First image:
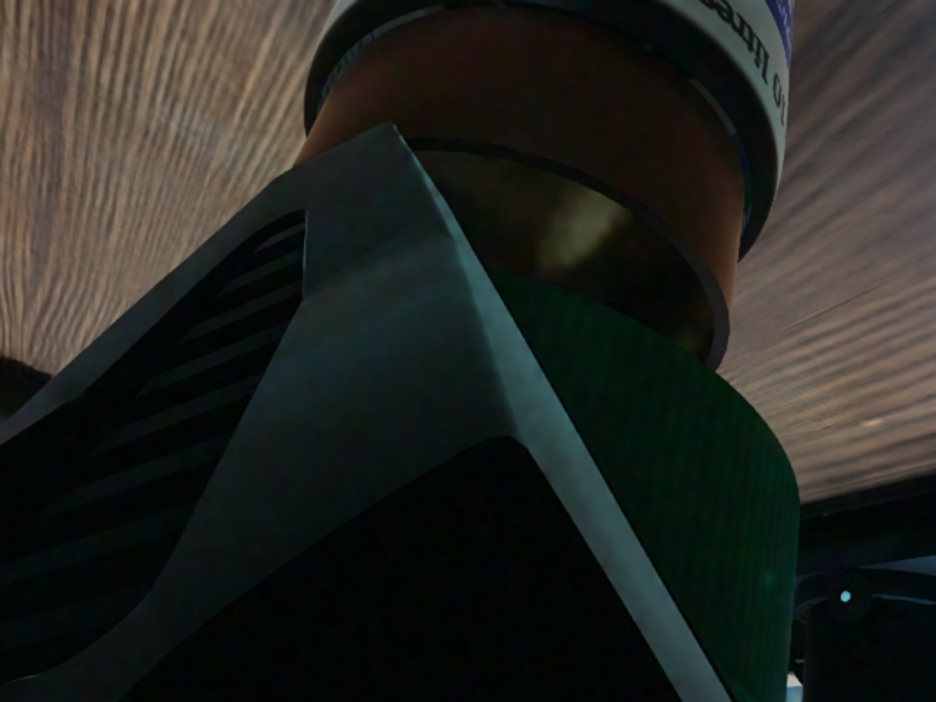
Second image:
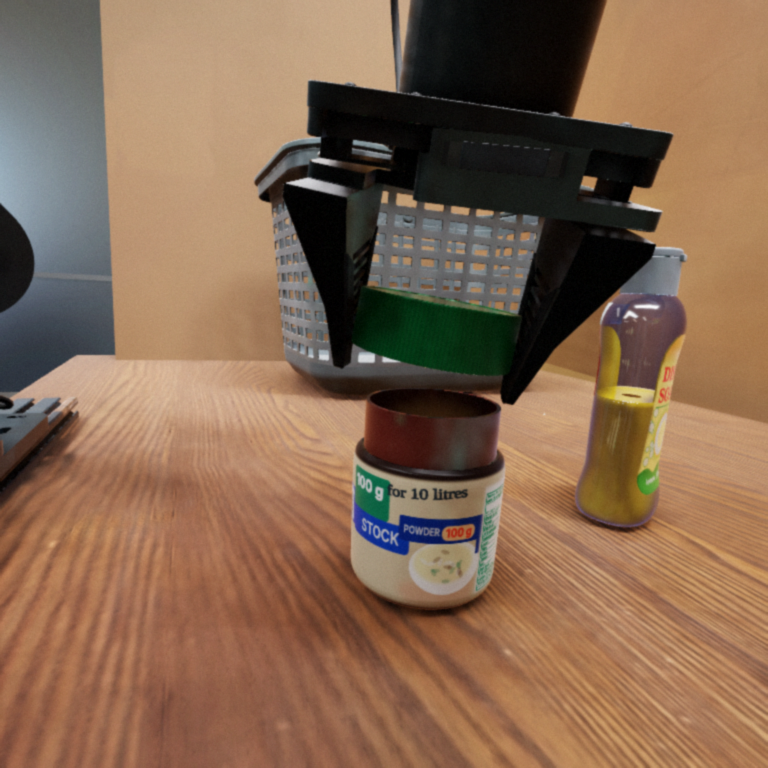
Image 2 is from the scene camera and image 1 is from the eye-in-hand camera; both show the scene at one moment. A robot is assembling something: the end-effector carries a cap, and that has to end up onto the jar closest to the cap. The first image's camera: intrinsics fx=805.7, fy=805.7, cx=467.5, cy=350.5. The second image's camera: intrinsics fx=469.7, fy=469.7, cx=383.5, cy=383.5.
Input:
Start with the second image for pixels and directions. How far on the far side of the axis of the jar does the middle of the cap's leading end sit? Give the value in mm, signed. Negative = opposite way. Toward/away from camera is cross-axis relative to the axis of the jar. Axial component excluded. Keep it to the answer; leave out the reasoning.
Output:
-3.4
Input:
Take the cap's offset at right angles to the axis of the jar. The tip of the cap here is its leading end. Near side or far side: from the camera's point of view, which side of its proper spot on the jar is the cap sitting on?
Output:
Near side
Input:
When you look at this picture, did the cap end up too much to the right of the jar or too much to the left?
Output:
left
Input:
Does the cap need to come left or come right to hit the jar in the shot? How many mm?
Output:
Right, 2.7 mm
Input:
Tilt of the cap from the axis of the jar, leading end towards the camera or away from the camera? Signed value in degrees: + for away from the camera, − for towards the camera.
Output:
2
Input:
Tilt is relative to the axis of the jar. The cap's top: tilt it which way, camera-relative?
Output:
Away from the camera.
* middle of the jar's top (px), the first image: [488, 313]
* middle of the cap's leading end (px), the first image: [480, 473]
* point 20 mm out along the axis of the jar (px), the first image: [447, 453]
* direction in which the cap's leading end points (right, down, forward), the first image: [0.29, -0.75, 0.60]
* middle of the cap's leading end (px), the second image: [429, 353]
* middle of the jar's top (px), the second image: [432, 401]
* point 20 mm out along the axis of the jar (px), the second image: [436, 356]
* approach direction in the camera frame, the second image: [-0.05, 0.98, 0.18]
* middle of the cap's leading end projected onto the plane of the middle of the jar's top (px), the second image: [426, 402]
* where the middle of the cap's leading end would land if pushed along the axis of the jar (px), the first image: [521, 322]
